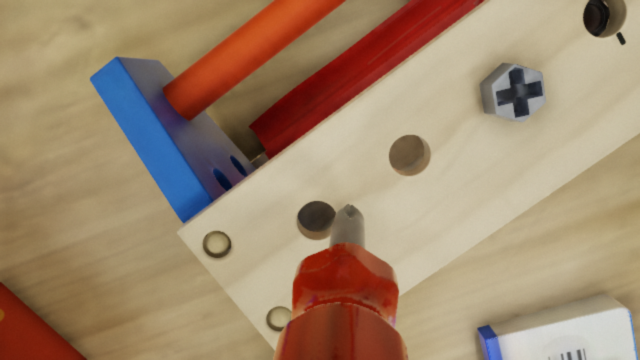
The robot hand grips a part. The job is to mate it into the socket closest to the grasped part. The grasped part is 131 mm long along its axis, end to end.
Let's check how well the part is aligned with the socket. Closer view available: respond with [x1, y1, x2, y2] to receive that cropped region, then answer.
[260, 120, 430, 290]
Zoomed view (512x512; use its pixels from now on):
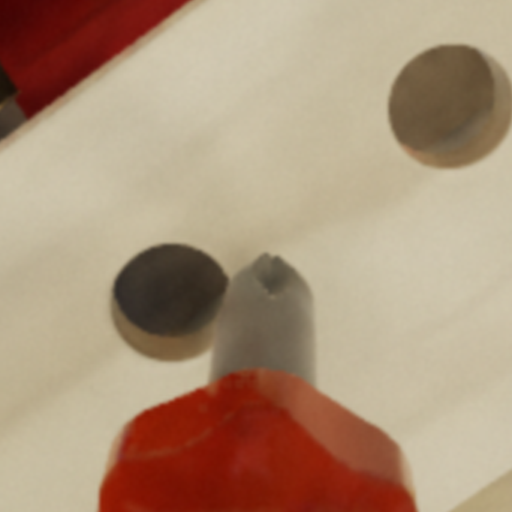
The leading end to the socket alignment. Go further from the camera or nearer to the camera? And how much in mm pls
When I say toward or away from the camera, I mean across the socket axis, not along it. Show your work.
Leading end at (269, 269), socket at (172, 303)
Gap along the axis ≈ 8.9 mm
Pushed straight in, it lands at (262, 249)
Its miss has a component of 37.1 px nearer to the camera
Scale that way ≈ 8.03 px/mm
Offset = 37.1 / 8.03 = 4.6 mm
Answer: 4.6 mm further
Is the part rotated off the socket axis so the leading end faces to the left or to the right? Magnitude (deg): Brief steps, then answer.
Leading end at (269, 269)
30 mm back along its center line: (262, 385)
If it were straight, that would be at (297, 358)
The difference has a component of 38.5 px to the left
At about 10.71 px/mm, that's 38.5 / 10.71 = 3.6 mm
Its tail end leans asin(3.6 / 30) = 7° that way, so its leading end points to the right
Answer: 7° right
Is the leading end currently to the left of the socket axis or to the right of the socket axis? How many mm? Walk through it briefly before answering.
Leading end at (269, 269), socket at (172, 303)
Gap along the axis ≈ 8.9 mm
Pushed straight in, it lands at (262, 249)
Its miss has a component of 98.6 px to the right
Scale that way ≈ 8.35 px/mm
Offset = 98.6 / 8.35 = 11.8 mm
Answer: 11.8 mm right
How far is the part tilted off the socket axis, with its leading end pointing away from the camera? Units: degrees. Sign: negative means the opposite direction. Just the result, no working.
-4
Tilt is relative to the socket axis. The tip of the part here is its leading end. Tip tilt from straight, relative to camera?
4° toward the camera.
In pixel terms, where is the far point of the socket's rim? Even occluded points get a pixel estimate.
(183, 360)
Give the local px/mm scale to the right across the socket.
8.3
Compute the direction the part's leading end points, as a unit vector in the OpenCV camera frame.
[0.08, -0.30, 0.95]
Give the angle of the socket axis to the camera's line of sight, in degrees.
17
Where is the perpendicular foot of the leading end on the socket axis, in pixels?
(174, 326)
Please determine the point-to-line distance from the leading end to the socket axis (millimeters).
12.7
